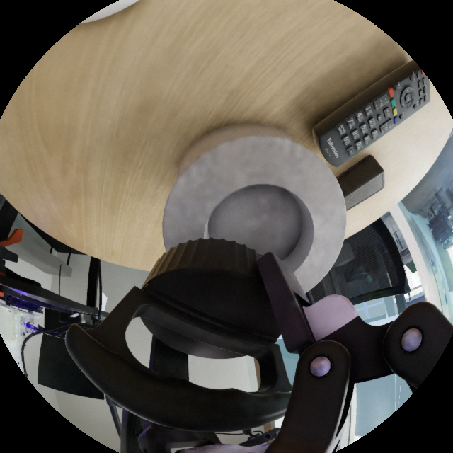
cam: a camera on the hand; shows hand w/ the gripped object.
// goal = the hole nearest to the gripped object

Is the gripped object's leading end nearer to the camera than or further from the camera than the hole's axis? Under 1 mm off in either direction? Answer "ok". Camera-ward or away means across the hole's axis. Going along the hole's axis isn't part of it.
Further
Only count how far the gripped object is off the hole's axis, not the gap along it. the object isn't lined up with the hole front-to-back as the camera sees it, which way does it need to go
forward, toward the camera
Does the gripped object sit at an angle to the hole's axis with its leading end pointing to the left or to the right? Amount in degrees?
0 degrees
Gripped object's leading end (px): (214, 295)
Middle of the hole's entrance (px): (261, 242)
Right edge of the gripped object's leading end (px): (279, 290)
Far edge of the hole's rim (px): (261, 285)
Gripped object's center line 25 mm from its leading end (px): (209, 335)
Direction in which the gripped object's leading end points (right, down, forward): [0.02, -0.37, 0.93]
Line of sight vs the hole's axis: 28 degrees
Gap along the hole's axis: 27 mm
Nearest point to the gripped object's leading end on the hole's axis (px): (269, 266)
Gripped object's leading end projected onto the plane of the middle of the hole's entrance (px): (217, 267)
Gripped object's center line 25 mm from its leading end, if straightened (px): (209, 335)
